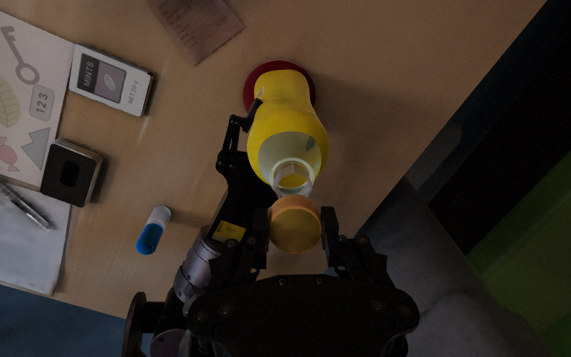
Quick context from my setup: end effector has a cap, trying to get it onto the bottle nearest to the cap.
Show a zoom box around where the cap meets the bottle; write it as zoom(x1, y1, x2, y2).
zoom(230, 140, 360, 270)
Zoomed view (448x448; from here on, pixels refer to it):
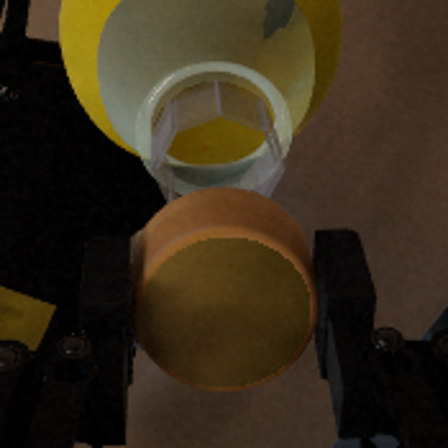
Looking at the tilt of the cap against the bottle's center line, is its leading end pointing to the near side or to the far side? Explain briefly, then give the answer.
If it were straight, the cap would be seen about 37° from end-on
It's seen about 27° from end-on
Its back end leans 37 - 27 = 10° to the near side, so its leading end points to the far side
Final answer: far side
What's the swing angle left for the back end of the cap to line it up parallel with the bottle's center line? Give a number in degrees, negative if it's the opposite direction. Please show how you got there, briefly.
Leading end at (221, 268)
10 mm back along its center line: (224, 295)
If it were straight, that would be at (225, 305)
The difference has a component of 0.2 px left
At about 5.97 px/mm, that's 0.2 / 5.97 = 0.0 mm
Its back end leans asin(0.0 / 10) = 0° that way
Final answer: 0
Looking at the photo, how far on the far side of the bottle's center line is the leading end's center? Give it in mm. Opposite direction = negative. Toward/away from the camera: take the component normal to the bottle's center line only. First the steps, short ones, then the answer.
Leading end at (221, 268), bottle at (218, 169)
Gap along the axis ≈ 26.3 mm
Pushed straight on, it lands at (211, 187)
Its miss has a component of 17.2 px to the far side
Scale that way ≈ 4.32 px/mm
Offset = 17.2 / 4.32 = 4.0 mm
Final answer: 4.0
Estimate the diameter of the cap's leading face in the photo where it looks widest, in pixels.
179
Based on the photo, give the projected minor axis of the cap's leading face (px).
161
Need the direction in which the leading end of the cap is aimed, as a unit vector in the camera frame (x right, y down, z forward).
[-0.02, -0.34, 0.94]
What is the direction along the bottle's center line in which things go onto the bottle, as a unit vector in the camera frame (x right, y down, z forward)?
[-0.05, -0.50, 0.86]
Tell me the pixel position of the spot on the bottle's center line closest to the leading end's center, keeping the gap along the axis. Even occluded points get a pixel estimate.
(229, 249)
